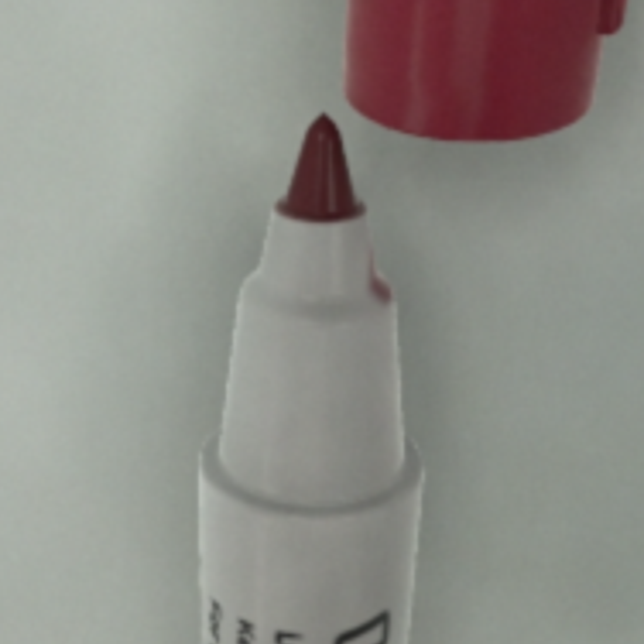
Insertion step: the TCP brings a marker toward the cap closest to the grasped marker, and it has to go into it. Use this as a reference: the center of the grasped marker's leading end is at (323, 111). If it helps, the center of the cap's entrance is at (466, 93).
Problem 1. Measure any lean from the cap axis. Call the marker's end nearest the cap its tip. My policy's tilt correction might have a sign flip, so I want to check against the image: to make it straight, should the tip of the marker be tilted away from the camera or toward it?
The tip should be tilted toward the camera.
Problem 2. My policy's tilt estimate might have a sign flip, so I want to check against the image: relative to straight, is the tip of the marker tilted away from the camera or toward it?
The tip is tilted away from the camera.
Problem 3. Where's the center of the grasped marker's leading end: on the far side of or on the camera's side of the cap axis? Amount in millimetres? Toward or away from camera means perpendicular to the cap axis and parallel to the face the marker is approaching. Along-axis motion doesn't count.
2 mm to the camera's side
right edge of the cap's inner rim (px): (579, 97)
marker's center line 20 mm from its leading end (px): (312, 394)
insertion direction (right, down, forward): [-0.02, -0.79, -0.61]
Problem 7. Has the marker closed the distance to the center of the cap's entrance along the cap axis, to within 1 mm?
yes
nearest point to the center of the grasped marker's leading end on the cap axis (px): (465, 103)
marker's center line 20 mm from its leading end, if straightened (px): (315, 380)
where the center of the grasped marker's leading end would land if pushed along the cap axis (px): (324, 101)
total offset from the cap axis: 9 mm
